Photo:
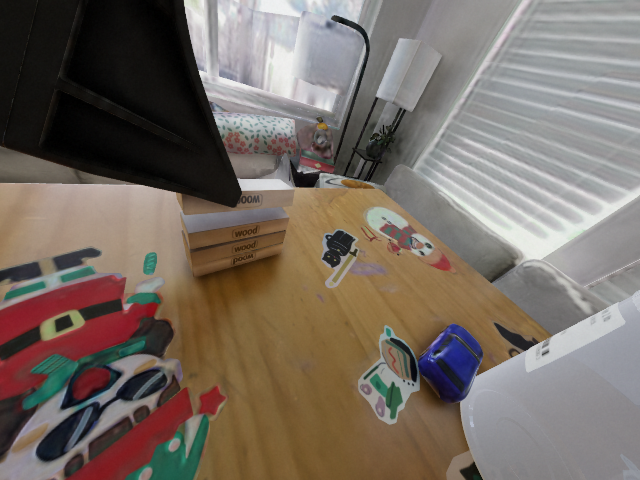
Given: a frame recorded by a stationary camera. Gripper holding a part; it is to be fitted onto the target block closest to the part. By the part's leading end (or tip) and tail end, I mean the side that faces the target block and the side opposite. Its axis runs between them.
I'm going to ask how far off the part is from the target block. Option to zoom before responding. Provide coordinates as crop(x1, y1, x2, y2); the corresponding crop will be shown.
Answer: crop(140, 120, 330, 310)
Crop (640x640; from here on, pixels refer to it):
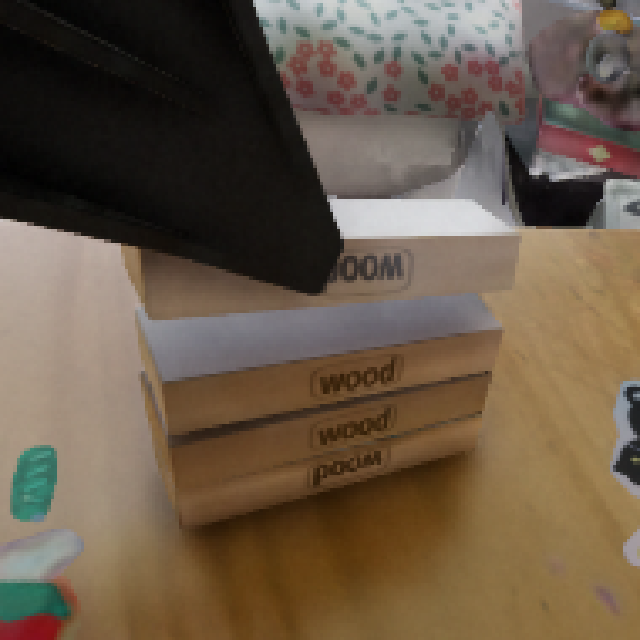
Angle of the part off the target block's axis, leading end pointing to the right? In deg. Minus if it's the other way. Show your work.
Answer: Leading end at [340, 280]
10 mm back along its center line: [341, 237]
If it were straight, that would be at [343, 241]
The difference has a component of 2.1 px to the left
At about 5.11 px/mm, that's 2.1 / 5.11 = 0.4 mm
Its tail end leans asin(0.4 / 10) = 2° that way, so its leading end points to the right
=> 2
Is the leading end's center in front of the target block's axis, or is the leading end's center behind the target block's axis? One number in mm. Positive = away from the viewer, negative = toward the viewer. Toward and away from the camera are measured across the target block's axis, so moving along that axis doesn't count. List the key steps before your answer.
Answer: Leading end at [340, 280], target block at [339, 318]
Gap along the axis ≈ 10.2 mm
Pushed straight on, it lands at [337, 317]
Its miss has a component of 0.8 px away from the viewer
Scale that way ≈ 2.65 px/mm
Offset = 0.8 / 2.65 = 0.3 mm
=> 0.3
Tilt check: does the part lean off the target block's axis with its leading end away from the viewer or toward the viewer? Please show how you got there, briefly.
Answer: If it were straight, the part would be seen about 56° from end-on
It's seen about 66° from end-on
Its tail end leans 66 - 56 = 10° away from the viewer, so its leading end points toward the viewer
=> Toward
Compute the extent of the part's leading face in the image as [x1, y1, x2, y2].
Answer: [123, 252, 514, 323]
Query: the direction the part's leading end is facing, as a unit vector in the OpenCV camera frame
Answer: [-0.22, 0.84, 0.50]
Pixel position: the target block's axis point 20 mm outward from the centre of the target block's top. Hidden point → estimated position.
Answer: [344, 243]
